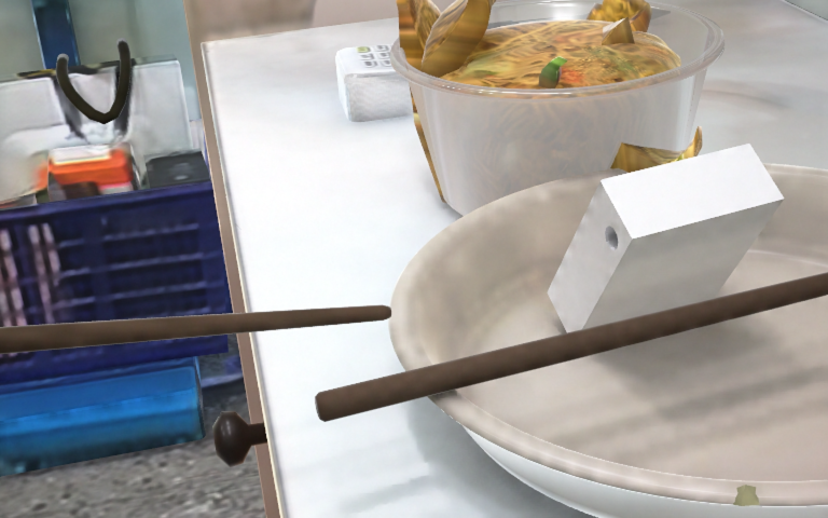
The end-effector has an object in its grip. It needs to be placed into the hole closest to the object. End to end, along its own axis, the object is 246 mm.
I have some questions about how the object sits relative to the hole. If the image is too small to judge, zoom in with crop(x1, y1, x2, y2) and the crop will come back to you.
crop(250, 20, 660, 430)
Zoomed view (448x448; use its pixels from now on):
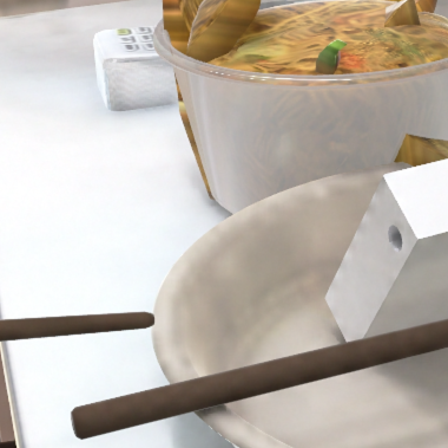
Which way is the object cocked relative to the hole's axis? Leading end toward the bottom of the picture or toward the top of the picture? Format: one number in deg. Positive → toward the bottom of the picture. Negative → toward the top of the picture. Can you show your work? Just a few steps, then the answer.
Leading end at [152, 319]
30 mm back along its center line: [33, 328]
If it were straight, that would be at [33, 351]
The difference has a component of 22.4 px toward the top of the picture
At about 4.31 px/mm, that's 22.4 / 4.31 = 5.2 mm
Its rear end leans asin(5.2 / 30) = 10° that way, so its leading end points toward the bottom of the picture
So: 10
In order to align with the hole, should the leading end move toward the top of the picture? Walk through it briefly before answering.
Leading end at [152, 319], hole at [395, 238]
Gap along the axis ≈ 67.1 mm
Pushed straight in, it lands at [394, 254]
Its miss has a component of 15.5 px toward the bottom of the picture
Scale that way ≈ 3.92 px/mm
Offset = 15.5 / 3.92 = 4.0 mm
So: Yes
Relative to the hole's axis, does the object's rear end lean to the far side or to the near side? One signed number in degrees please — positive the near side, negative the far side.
6
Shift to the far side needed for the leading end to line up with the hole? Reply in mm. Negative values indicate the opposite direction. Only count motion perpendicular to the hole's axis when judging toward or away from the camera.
-2.7
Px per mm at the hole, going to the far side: 1.8
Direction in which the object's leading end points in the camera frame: [0.91, -0.05, 0.41]
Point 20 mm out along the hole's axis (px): [325, 256]
